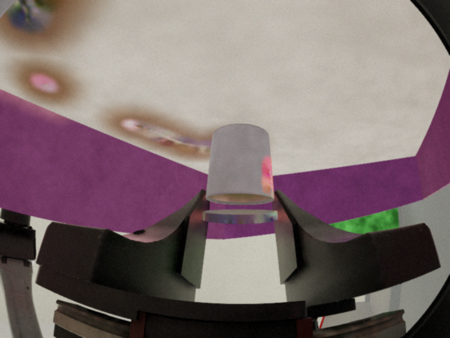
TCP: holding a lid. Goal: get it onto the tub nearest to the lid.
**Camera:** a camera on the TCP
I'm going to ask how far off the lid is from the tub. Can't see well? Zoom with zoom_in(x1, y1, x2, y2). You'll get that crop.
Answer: zoom_in(180, 150, 290, 260)
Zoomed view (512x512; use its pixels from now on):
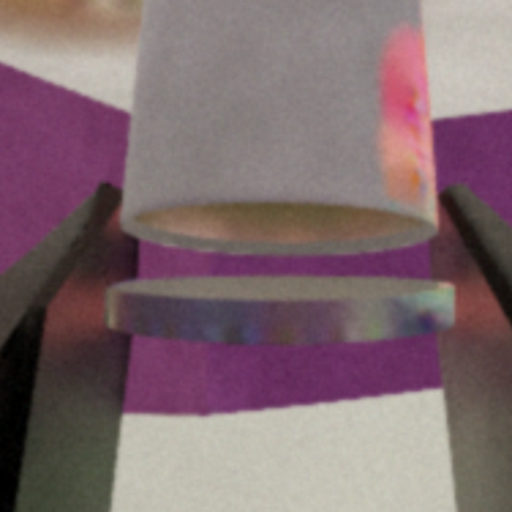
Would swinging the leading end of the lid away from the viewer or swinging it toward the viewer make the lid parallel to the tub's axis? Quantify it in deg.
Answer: 10° away
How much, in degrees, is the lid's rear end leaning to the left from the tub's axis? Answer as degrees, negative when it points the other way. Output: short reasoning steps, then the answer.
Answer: Leading end at (279, 286)
10 mm back along its center line: (278, 359)
If it were straight, that would be at (277, 359)
The difference has a component of 1.4 px to the right
At about 7.38 px/mm, that's 1.4 / 7.38 = 0.2 mm
Its rear end leans asin(0.2 / 10) = 1° that way, so its leading end points to the left
=> -1
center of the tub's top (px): (279, 232)
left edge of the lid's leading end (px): (104, 284)
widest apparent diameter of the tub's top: 203 px
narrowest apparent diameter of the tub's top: 34 px
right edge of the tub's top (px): (381, 234)
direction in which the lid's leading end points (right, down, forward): [0.00, -0.99, 0.13]
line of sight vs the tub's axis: 80°
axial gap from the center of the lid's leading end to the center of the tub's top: 7.4 mm
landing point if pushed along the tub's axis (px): (280, 232)
